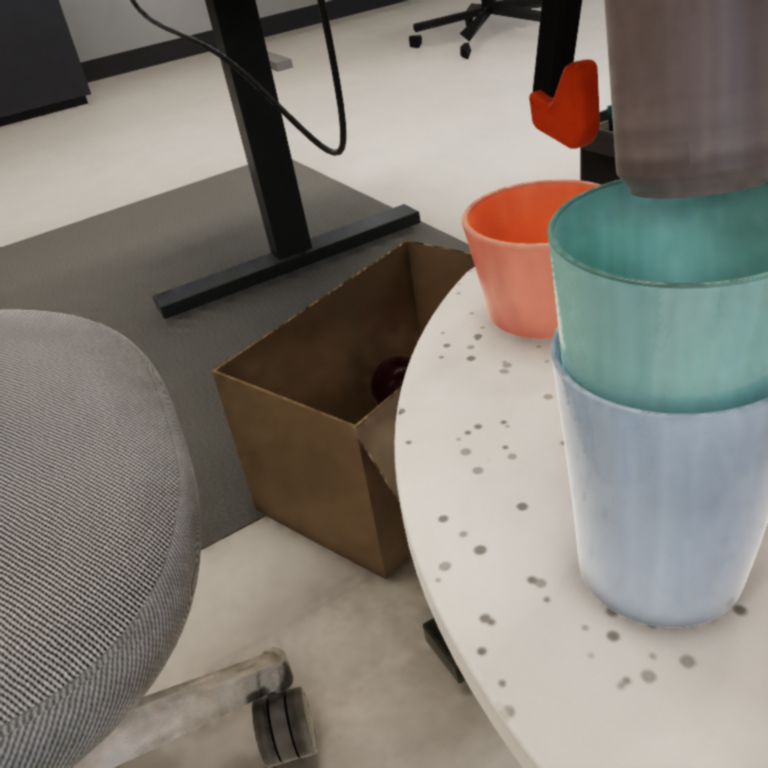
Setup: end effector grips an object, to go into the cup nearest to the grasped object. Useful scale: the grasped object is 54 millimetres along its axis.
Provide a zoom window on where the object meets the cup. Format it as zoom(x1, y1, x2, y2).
zoom(358, 0, 768, 410)
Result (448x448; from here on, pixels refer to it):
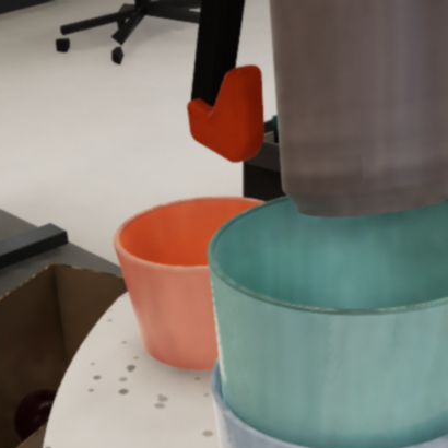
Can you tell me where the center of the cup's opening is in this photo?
(353, 243)
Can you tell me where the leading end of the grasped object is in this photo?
(374, 200)
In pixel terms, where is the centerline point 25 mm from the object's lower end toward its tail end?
(369, 30)
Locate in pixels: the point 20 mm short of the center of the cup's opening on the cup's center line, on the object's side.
(362, 122)
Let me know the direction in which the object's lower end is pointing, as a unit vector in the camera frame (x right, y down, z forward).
[0.18, 0.92, 0.36]
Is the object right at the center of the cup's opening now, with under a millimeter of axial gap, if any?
no
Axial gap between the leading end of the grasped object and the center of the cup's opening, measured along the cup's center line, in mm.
7.9 mm
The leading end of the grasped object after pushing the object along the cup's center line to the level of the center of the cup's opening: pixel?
(370, 246)
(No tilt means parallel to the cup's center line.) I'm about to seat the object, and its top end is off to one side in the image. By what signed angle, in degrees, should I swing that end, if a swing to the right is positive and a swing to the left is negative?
6°
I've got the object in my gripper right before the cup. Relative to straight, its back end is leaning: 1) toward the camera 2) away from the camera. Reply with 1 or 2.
2
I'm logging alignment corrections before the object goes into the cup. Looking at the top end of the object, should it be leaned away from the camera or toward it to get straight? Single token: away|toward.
toward
